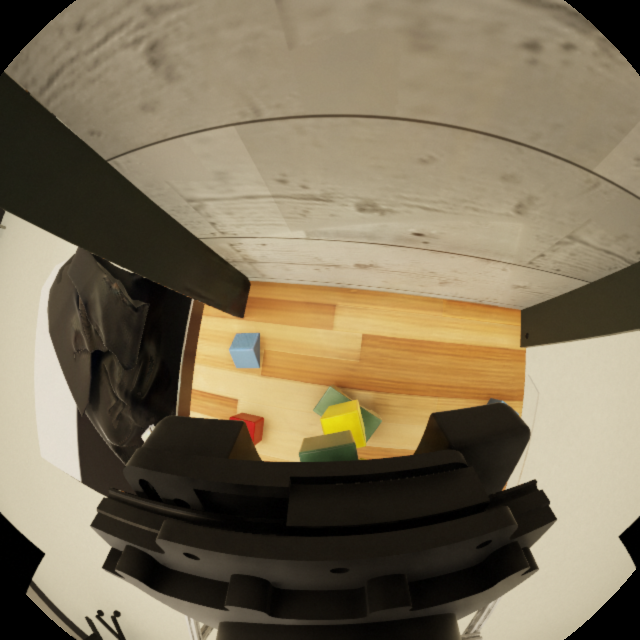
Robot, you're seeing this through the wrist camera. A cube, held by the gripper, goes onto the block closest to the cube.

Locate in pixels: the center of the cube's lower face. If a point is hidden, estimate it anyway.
(331, 455)
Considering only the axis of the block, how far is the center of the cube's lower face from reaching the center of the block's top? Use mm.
Can't tell exactly when looking along the axis: roughly 29 to 51 mm. A look from the side would settle it.
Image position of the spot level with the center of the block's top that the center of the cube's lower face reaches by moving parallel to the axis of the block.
(335, 440)
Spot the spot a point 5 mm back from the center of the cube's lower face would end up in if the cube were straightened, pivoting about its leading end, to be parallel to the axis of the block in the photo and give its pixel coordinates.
(330, 458)
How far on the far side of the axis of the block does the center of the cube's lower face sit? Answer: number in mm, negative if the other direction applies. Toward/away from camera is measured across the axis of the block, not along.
6.8
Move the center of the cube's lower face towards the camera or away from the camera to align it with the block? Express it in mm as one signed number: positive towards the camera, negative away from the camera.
6.8
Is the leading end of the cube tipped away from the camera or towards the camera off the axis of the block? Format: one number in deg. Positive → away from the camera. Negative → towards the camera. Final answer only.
2
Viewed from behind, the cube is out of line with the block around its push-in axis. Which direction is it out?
Clockwise
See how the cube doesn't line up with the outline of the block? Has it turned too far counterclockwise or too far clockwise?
clockwise
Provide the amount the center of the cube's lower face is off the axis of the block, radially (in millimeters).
7.7 mm
